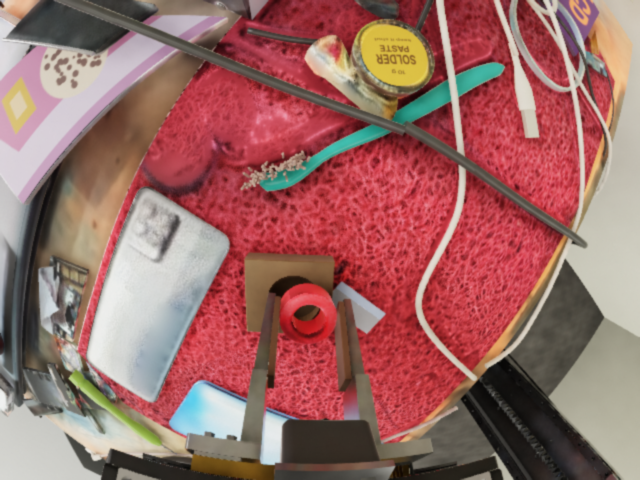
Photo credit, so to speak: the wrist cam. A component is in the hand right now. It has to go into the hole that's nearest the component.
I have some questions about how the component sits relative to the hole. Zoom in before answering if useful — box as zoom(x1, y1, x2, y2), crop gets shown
zoom(240, 230, 390, 380)
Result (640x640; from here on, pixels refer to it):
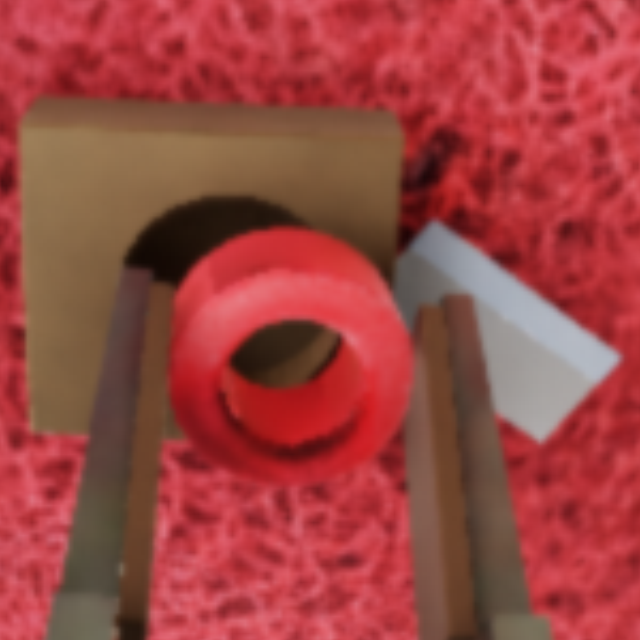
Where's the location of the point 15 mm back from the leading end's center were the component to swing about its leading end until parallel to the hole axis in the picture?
x=283, y=384
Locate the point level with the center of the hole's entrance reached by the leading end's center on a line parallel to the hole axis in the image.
x=281, y=317
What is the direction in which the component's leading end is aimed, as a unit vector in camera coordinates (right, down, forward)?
[-0.14, -0.20, 0.97]
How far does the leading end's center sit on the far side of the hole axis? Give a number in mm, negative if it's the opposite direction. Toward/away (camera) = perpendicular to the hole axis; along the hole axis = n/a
2
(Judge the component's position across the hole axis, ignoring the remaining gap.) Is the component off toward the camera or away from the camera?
away from the camera
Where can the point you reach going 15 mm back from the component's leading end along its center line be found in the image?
x=293, y=383
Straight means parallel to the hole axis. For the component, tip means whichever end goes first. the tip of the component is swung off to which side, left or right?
left
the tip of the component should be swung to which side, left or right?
right
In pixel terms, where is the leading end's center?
x=281, y=333
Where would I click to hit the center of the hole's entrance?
x=230, y=303
